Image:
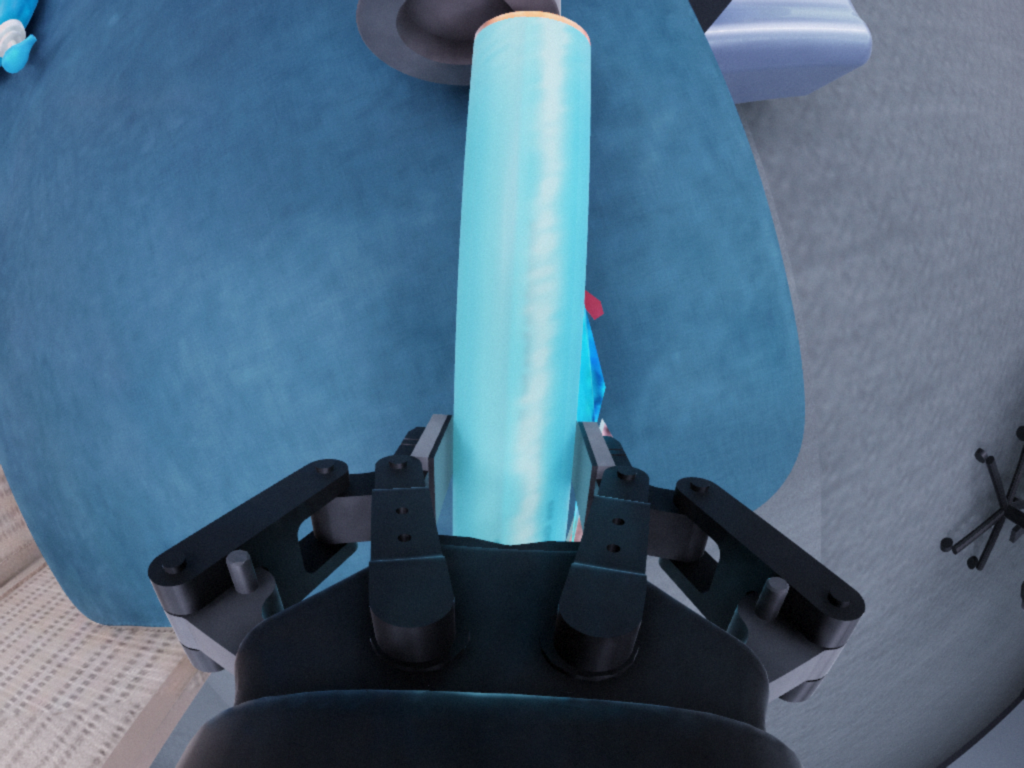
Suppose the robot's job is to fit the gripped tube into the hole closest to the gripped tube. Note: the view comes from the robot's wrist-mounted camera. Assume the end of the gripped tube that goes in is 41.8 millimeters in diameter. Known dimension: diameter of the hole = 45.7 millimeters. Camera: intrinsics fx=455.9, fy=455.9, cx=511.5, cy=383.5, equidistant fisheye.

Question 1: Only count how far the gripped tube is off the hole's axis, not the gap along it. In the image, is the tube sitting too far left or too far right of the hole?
Right
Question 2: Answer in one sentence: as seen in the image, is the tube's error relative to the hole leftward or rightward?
Its error is rightward.
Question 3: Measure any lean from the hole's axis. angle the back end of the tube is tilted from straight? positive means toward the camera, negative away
-11°
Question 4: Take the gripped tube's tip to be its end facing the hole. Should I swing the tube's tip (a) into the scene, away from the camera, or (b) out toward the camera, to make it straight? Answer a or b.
a
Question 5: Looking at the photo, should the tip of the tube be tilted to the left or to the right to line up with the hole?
To the right.
